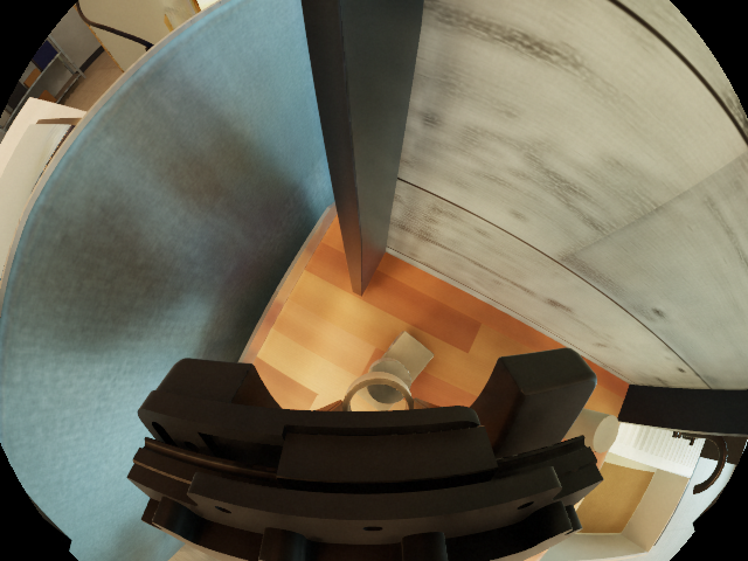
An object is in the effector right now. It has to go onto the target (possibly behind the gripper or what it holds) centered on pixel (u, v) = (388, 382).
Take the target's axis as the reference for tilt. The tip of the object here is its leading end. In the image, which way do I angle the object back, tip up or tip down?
Tip down
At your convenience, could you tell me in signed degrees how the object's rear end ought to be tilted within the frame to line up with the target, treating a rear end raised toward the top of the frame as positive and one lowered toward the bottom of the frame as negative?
+7.2°
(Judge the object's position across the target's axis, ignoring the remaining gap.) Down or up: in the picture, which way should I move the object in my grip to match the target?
up
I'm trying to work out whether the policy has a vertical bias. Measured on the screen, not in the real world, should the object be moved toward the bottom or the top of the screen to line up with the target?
Top
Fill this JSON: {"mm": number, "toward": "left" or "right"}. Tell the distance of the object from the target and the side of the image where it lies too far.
{"mm": 6.9, "toward": "left"}
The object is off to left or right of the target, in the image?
Left
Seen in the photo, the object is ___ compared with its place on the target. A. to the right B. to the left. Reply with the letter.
B
